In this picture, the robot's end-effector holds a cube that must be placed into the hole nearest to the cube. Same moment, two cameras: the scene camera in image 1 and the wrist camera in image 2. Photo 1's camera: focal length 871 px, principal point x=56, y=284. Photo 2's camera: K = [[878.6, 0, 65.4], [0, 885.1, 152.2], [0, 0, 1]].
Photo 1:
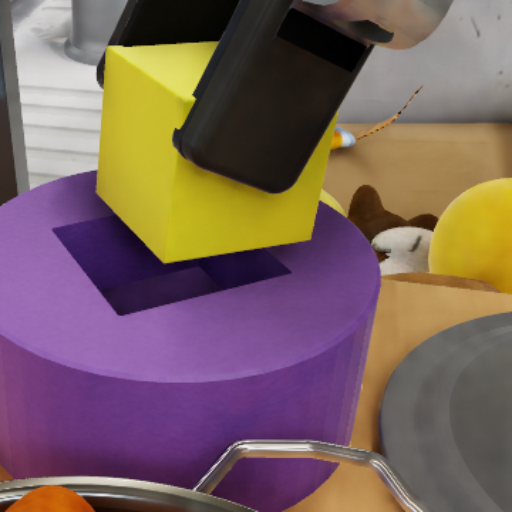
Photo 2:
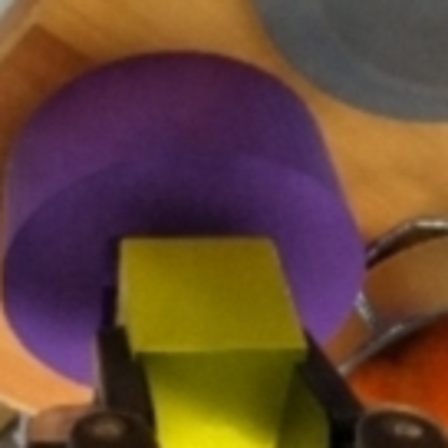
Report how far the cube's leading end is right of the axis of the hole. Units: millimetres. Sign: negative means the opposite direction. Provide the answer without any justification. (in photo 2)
1.7
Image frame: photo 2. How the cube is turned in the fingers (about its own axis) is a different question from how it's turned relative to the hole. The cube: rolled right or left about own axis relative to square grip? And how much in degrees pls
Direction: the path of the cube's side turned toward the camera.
0°
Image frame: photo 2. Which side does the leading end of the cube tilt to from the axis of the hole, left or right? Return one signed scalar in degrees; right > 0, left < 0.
-1
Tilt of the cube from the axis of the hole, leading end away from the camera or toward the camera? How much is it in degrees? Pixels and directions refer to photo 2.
away, 4°
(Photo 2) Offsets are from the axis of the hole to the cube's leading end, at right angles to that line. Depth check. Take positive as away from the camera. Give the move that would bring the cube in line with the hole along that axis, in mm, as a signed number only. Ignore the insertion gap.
+6.3
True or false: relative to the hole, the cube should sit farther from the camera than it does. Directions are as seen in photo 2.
True
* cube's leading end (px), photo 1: x=199, y=215
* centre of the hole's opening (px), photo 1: x=165, y=249
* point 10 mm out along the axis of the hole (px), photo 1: x=167, y=202
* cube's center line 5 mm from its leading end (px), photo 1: x=202, y=190
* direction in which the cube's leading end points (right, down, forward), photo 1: [-0.04, 0.85, 0.52]
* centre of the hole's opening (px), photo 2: x=181, y=293
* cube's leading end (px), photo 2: x=189, y=294
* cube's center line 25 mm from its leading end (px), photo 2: x=209, y=393
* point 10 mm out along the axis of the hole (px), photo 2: x=186, y=331
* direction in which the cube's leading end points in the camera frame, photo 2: [-0.02, -0.57, 0.82]
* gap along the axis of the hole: 6.0 mm
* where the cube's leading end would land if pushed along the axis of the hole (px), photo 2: x=186, y=272
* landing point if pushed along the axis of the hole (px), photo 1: x=197, y=243
